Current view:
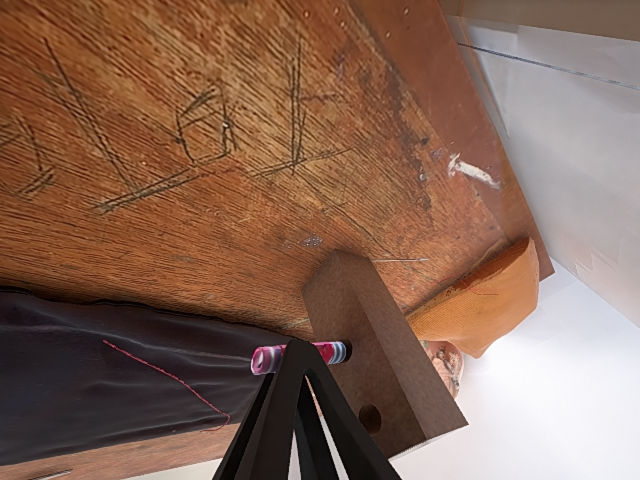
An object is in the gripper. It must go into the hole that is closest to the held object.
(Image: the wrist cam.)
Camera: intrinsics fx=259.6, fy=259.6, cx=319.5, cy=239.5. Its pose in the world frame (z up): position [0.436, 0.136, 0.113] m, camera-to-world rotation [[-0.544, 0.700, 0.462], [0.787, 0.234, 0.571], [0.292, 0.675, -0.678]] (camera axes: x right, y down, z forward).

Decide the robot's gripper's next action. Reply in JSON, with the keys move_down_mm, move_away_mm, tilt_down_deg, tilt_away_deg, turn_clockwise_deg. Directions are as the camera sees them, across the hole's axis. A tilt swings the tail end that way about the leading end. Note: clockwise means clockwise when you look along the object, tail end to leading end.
{"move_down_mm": -0.6, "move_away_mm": -0.2, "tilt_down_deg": -4, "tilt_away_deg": 2, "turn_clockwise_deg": 0}
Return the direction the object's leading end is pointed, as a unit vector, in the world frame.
[0.00, 1.00, -0.07]
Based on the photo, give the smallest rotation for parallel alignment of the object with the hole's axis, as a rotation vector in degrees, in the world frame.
[4, 0, 0]
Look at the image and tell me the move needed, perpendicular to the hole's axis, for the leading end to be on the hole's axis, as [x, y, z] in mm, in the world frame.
[-0.4, 0.0, -0.5]
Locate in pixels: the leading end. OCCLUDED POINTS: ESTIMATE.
[338, 351]
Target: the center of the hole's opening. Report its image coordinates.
[343, 350]
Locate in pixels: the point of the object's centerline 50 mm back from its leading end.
[256, 360]
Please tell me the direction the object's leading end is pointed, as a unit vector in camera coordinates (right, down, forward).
[0.77, 0.18, 0.62]
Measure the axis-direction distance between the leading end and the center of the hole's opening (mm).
3.3 mm
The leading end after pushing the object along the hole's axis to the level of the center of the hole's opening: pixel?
[343, 351]
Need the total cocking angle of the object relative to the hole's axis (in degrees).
4.0°
